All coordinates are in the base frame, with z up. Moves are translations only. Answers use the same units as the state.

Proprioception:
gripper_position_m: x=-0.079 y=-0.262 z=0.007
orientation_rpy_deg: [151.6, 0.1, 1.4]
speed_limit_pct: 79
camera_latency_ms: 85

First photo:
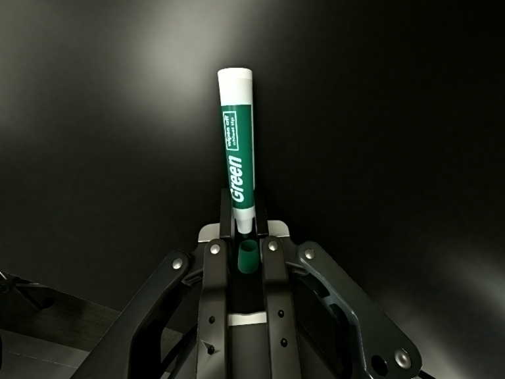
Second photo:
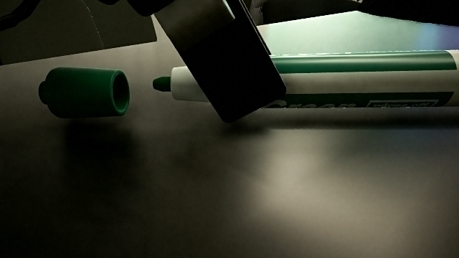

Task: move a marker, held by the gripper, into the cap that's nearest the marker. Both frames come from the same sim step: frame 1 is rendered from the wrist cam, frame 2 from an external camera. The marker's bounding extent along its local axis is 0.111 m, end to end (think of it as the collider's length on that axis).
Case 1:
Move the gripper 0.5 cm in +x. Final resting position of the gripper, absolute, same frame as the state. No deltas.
x=-0.074 y=-0.262 z=0.007
